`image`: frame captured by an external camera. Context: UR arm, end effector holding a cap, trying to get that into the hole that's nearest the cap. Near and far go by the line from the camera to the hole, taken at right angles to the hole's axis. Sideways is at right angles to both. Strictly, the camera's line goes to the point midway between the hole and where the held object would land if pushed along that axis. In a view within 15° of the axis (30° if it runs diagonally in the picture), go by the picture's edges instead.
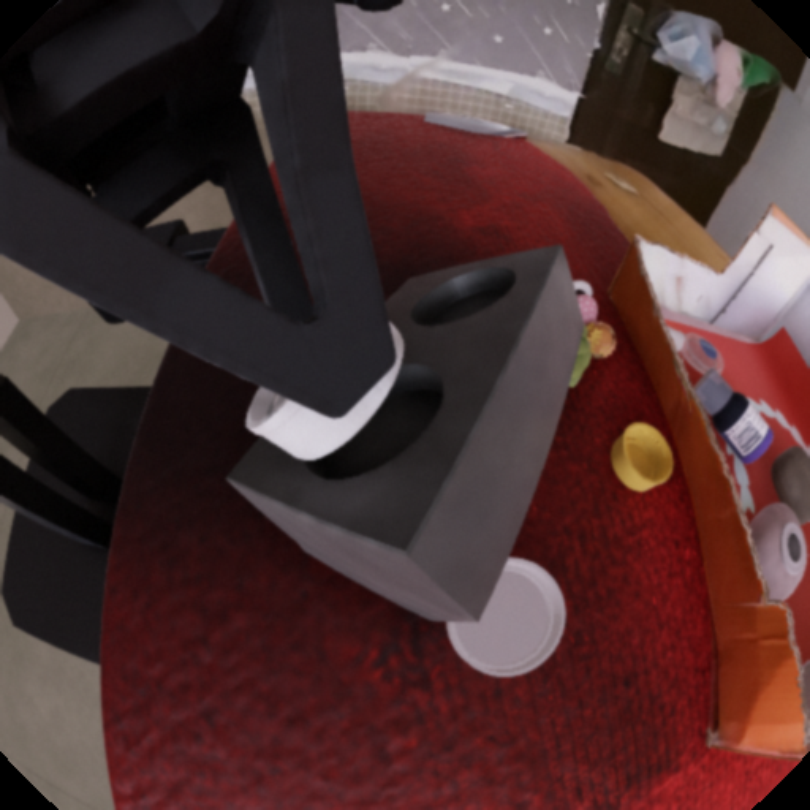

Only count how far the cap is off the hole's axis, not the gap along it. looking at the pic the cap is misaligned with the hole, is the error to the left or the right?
to the left
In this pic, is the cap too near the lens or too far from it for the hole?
Too far
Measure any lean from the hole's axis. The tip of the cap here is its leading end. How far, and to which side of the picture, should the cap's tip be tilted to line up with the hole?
15° to the left
